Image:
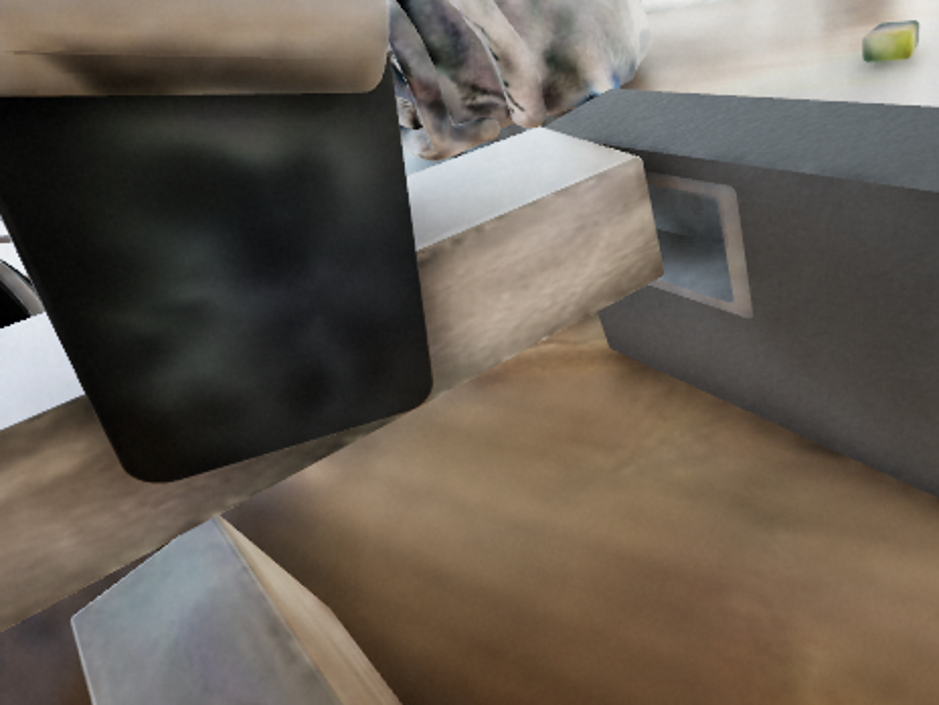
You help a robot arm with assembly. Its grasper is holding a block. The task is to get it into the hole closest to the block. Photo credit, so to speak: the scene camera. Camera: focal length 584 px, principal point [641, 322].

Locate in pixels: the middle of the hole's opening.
[650, 234]

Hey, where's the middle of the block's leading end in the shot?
[600, 195]

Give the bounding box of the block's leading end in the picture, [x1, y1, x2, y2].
[541, 124, 667, 276]

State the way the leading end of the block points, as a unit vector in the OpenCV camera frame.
[0.80, -0.45, 0.38]

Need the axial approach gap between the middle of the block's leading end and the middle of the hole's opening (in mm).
5.2

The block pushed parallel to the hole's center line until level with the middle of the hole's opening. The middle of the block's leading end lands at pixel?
[627, 176]

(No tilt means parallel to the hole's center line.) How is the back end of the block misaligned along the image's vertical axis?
Tilted up

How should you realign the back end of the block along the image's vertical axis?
Tilt it down

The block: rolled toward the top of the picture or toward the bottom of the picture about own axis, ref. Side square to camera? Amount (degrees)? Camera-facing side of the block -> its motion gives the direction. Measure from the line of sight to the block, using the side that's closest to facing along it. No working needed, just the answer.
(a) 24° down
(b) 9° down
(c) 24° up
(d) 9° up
a

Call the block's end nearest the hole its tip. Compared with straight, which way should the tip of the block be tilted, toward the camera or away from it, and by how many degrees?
Away from the camera, 8°

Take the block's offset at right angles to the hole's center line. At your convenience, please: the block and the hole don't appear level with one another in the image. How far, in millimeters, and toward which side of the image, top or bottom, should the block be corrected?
Toward the bottom, 7.9 mm

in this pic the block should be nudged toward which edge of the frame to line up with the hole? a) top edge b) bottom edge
b

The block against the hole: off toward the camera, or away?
toward the camera

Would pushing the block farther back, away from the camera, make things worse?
No

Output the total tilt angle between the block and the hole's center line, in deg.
13
